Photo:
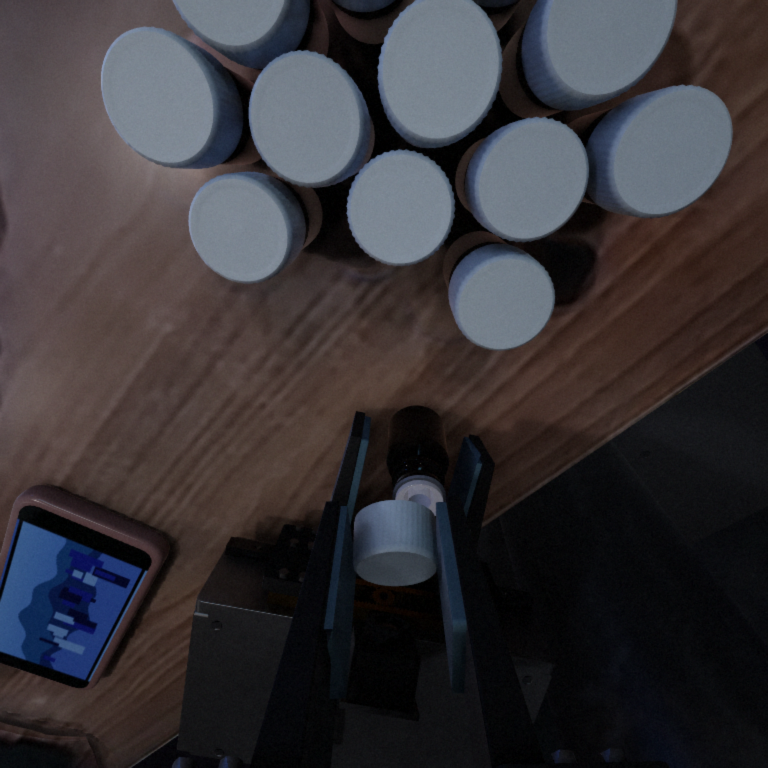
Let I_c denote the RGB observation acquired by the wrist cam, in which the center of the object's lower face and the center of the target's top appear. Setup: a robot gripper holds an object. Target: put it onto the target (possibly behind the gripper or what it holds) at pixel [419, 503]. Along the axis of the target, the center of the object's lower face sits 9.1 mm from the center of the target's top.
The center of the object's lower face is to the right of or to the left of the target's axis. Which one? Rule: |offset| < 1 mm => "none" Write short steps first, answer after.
Leading end at (395, 521), target at (419, 503)
Gap along the axis ≈ 9.1 mm
Pushed straight on, it lands at (395, 502)
Its miss has a component of 23.7 px to the left
Scale that way ≈ 2.84 px/mm
Offset = 23.7 / 2.84 = 8.3 mm
Answer: left
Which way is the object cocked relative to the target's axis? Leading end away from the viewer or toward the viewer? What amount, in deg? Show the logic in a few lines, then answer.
If it were straight, the object would be seen about 45° from end-on
It's seen about 61° from end-on
Its back end leans 61 - 45 = 16° away from the viewer, so its leading end points toward the viewer
Answer: 16° toward
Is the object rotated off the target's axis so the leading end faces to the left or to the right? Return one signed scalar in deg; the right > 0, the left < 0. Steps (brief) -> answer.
Leading end at (395, 521)
10 mm back along its center line: (395, 550)
If it were straight, that would be at (394, 545)
The difference has a component of 1.2 px to the right
At about 3.18 px/mm, that's 1.2 / 3.18 = 0.4 mm
Its back end leans asin(0.4 / 10) = 2° that way, so its leading end points to the left
Answer: -2
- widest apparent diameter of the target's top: 48 px
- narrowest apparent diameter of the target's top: 36 px
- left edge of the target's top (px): (395, 502)
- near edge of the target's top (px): (419, 484)
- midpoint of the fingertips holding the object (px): (395, 536)
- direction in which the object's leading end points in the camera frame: [0.00, -0.68, 0.73]
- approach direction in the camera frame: [0.04, -0.46, 0.89]
